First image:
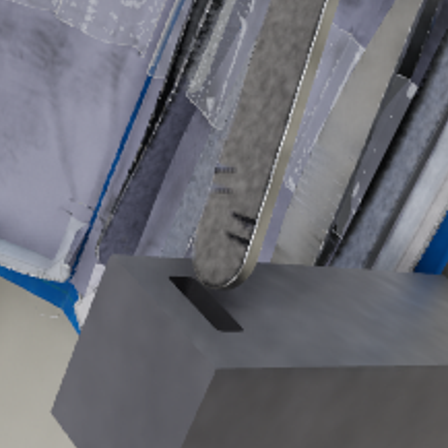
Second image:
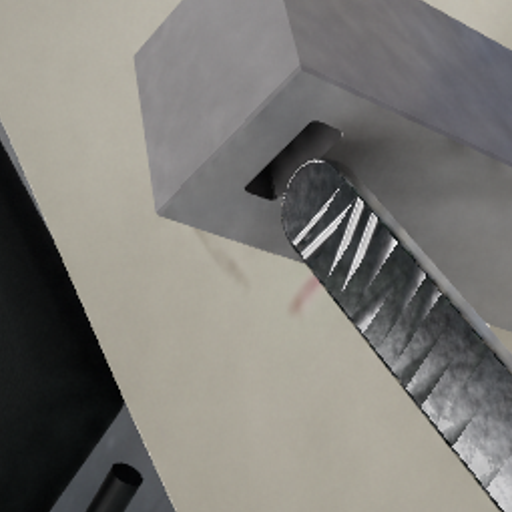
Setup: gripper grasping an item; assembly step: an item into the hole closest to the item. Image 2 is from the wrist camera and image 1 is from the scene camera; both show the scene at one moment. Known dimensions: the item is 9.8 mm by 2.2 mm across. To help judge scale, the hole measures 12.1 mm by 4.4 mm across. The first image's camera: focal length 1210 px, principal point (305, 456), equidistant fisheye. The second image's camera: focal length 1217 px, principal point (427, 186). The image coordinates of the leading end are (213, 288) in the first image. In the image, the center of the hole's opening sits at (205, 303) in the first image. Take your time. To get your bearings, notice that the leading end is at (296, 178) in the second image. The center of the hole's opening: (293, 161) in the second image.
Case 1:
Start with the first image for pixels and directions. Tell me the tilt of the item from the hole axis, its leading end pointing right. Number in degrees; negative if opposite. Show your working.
Leading end at (213, 288)
30 mm back along its center line: (288, 49)
If it were straight, that would be at (315, 63)
The difference has a component of 31.5 px left
At about 8.74 px/mm, that's 31.5 / 8.74 = 3.6 mm
Its back end leans asin(3.6 / 30) = 7° that way, so its leading end points right
=> +7

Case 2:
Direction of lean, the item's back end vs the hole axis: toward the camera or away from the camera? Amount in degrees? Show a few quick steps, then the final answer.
If it were straight, the item would be seen about 66° from end-on
It's seen about 85° from end-on
Its back end leans 85 - 66 = 19° away from the camera, so its leading end points toward the camera
=> away, 19 degrees

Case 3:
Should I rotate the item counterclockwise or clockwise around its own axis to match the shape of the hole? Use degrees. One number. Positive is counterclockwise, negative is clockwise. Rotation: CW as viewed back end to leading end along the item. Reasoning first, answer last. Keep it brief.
Across its leading end, its midline runs from (207, 287) to (219, 289)
Matched to the hole, that would run from (206, 287) to (219, 289)
So it's rolled about 2° counterclockwise
=> -2
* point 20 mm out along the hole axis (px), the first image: (270, 157)
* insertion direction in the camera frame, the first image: [-0.40, 0.78, 0.48]
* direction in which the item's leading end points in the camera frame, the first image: [-0.30, 0.93, 0.20]
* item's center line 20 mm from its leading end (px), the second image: (398, 301)
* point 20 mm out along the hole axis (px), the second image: (331, 321)
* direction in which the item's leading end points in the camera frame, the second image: [-0.53, -0.56, 0.63]
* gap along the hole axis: 2.2 mm
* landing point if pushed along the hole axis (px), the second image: (292, 162)
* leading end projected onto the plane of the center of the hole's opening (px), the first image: (206, 304)
